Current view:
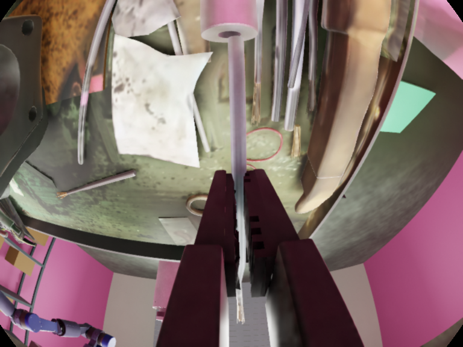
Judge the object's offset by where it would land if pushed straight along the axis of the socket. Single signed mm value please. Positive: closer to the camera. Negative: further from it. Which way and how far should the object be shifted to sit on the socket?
-1.7
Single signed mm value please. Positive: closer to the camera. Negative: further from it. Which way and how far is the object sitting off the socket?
1.7
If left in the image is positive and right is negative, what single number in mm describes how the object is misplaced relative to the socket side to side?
-1.9 mm
